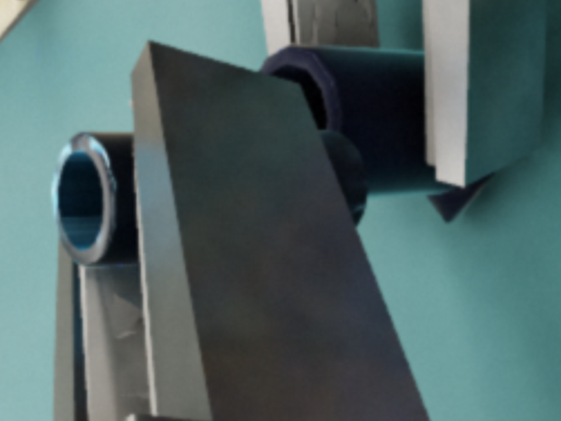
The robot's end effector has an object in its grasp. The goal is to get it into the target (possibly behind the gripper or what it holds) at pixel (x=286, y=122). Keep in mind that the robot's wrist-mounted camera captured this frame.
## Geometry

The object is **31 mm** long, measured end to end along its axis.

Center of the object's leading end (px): (330, 185)
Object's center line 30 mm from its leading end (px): (89, 200)
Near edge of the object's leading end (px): (371, 186)
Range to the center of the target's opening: 10.4 cm
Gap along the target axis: 1.1 mm
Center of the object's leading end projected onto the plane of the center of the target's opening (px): (337, 185)
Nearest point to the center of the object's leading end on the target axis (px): (279, 122)

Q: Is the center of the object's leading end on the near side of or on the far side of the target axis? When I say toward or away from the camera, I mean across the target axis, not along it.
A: Near side

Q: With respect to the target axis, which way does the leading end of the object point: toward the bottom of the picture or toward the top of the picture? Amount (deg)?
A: Up, 1 degree

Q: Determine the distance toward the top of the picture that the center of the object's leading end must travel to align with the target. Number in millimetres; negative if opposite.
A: 7.5

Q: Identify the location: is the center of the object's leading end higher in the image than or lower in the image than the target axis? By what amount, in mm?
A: Lower, 7.5 mm
